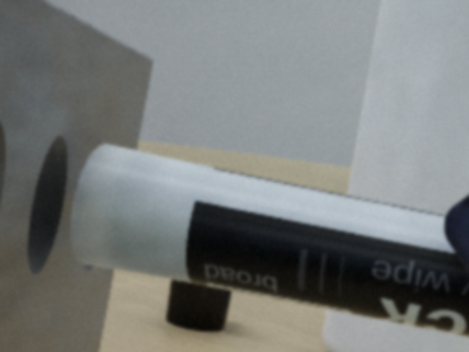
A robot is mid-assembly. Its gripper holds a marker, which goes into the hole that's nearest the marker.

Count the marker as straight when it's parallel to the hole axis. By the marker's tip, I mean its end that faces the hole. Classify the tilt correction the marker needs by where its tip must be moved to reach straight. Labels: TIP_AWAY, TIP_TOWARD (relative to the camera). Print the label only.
TIP_TOWARD
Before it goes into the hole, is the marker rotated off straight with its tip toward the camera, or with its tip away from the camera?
It's rotated with its tip away from the camera.
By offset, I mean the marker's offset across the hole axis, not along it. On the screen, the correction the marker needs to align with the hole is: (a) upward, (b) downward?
(b) downward
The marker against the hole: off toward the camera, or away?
away
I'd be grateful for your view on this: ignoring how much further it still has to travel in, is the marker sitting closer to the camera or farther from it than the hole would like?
farther
